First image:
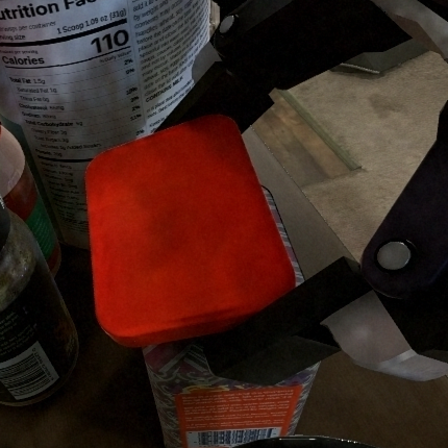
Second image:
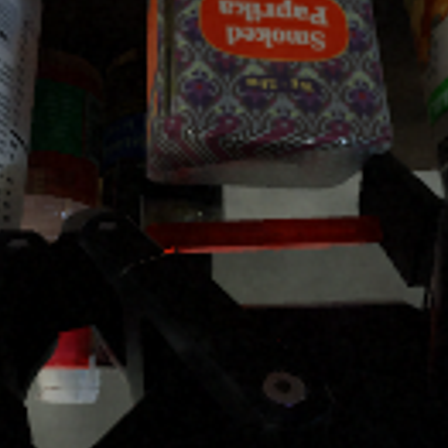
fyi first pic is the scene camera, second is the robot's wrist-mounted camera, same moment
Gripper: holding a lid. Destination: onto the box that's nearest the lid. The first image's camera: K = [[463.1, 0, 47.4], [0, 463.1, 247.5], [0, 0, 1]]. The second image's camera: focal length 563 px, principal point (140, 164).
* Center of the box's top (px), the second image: (260, 161)
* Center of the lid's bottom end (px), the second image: (249, 225)
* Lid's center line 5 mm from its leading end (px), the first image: (171, 217)
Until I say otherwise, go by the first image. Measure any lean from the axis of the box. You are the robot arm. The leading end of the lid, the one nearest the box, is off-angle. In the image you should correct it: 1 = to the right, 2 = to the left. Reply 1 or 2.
2
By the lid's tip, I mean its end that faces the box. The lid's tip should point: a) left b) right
a
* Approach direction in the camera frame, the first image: [0.27, 0.62, 0.74]
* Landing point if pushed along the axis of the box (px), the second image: (246, 172)
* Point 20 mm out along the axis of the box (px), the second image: (264, 229)
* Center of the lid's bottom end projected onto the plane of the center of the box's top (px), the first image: (179, 266)
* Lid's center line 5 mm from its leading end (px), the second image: (251, 242)
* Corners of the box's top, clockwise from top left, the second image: (158, 125), (405, 135), (337, 189), (145, 183)
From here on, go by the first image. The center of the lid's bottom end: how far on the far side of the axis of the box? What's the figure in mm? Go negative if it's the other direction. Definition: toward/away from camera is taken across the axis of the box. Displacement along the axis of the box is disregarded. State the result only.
0.5
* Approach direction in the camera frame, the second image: [0.01, -0.93, 0.36]
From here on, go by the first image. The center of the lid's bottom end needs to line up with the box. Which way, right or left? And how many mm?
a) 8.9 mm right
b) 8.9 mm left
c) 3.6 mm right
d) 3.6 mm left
a
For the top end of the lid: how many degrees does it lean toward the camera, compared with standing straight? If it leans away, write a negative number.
+5°
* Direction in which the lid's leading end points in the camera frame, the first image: [0.43, 0.54, 0.73]
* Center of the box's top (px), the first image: (212, 266)
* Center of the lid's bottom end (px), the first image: (176, 228)
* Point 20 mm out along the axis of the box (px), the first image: (211, 219)
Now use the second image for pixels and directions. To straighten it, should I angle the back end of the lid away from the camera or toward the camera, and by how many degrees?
Toward the camera, 11 degrees
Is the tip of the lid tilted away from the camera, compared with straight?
No
